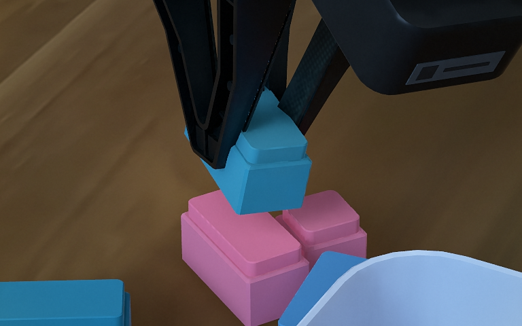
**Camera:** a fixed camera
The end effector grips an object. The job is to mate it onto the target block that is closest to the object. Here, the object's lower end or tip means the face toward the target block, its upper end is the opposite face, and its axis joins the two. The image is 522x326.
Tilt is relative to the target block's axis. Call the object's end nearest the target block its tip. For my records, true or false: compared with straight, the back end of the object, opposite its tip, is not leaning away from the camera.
True
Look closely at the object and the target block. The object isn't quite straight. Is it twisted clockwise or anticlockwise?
clockwise
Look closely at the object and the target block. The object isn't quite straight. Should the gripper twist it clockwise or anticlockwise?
anticlockwise
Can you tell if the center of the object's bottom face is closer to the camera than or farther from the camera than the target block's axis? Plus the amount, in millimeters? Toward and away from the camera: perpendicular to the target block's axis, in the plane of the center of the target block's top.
farther, 6.6 mm
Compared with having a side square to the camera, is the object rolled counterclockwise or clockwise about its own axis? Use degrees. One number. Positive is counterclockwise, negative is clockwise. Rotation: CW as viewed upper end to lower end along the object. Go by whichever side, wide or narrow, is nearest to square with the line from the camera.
+29.5
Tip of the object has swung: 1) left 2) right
1
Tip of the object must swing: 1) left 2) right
2
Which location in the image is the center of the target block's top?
(244, 222)
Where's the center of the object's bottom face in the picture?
(242, 170)
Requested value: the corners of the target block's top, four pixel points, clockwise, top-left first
(184, 199), (239, 182), (305, 246), (249, 264)
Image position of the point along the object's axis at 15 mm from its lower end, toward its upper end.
(251, 125)
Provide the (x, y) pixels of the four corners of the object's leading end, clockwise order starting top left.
(183, 132), (246, 126), (303, 208), (236, 216)
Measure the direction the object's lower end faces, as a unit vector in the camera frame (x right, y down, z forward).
[-0.17, 0.81, 0.55]
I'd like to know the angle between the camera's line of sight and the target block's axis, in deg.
56.4°
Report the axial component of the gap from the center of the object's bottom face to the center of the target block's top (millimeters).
13.3 mm
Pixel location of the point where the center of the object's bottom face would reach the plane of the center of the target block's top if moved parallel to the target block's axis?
(242, 209)
